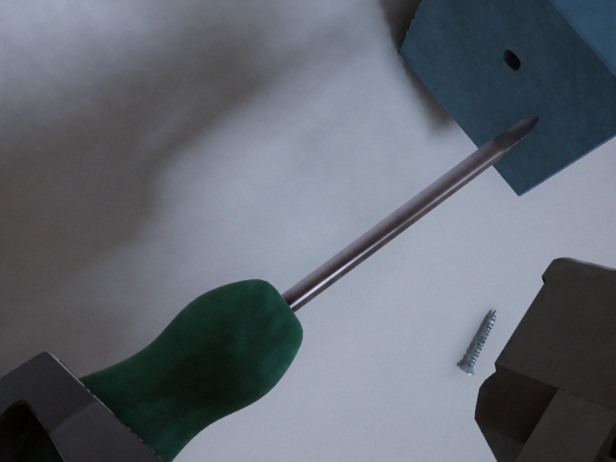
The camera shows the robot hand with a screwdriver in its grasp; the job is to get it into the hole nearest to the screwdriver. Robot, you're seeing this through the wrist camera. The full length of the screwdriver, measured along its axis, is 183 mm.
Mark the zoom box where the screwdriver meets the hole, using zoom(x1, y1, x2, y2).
zoom(416, 20, 616, 220)
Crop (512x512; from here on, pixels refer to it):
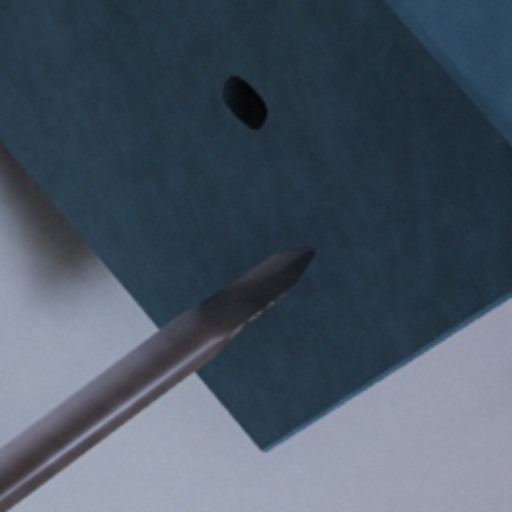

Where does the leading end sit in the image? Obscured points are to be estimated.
[311, 250]

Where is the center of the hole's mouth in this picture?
[244, 102]

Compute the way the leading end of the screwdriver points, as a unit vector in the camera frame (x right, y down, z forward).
[0.80, -0.58, 0.14]

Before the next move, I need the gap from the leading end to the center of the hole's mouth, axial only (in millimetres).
5 mm

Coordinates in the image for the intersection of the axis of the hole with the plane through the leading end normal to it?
[204, 133]

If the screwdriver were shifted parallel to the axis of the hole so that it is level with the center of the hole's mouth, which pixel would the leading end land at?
[351, 218]

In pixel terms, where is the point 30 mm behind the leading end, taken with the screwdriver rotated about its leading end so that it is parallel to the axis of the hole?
[70, 440]

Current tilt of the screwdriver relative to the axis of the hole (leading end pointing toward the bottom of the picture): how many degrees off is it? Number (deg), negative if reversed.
1

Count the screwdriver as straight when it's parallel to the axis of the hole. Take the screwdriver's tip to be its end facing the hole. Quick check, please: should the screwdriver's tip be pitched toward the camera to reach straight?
No

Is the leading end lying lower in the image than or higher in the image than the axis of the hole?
lower

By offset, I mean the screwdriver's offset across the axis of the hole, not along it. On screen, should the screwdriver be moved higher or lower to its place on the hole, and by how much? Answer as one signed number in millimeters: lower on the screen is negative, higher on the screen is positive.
+15 mm

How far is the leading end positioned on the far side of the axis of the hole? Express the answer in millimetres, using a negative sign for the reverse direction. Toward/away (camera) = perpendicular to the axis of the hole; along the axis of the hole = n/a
-2

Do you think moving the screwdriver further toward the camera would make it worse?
Yes

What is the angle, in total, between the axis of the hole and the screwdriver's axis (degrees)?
3 deg
